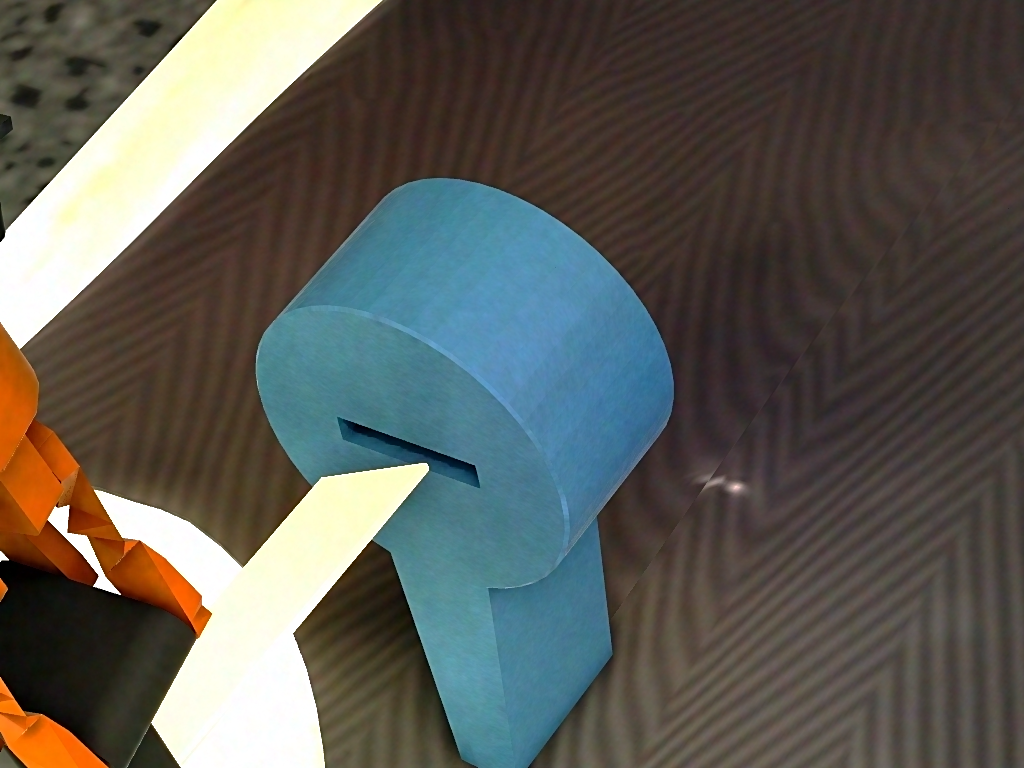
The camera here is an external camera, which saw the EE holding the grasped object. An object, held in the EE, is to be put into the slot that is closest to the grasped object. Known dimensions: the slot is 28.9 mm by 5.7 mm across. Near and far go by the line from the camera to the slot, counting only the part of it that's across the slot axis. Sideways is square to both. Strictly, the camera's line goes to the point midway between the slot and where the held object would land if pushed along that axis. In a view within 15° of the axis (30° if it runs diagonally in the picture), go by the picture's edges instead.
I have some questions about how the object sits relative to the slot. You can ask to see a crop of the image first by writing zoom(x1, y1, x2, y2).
zoom(120, 250, 600, 730)
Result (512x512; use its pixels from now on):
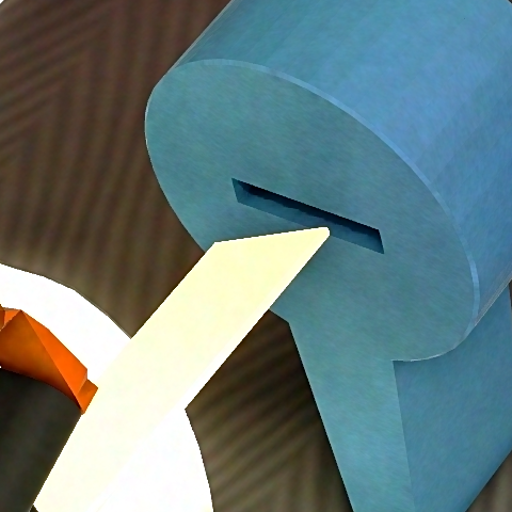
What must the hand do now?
Tilt the object's tail end 7.0° farther from the camera, pivoting on its leading end. Roll it 25.7° clockwise, as seen from its tail end. Shift the object 2.0 mm right and 3.7 mm closer to the camera. Then push it straight in.
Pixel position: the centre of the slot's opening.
(307, 215)
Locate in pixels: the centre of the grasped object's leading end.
(272, 237)
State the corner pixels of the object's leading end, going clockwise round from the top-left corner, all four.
(215, 241), (326, 225), (330, 233), (220, 249)
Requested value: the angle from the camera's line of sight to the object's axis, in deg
52.3°
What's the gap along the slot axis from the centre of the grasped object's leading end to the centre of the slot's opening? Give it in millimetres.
5.1 mm
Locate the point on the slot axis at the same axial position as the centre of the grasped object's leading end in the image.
(289, 236)
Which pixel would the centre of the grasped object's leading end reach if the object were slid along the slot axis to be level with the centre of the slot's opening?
(290, 216)
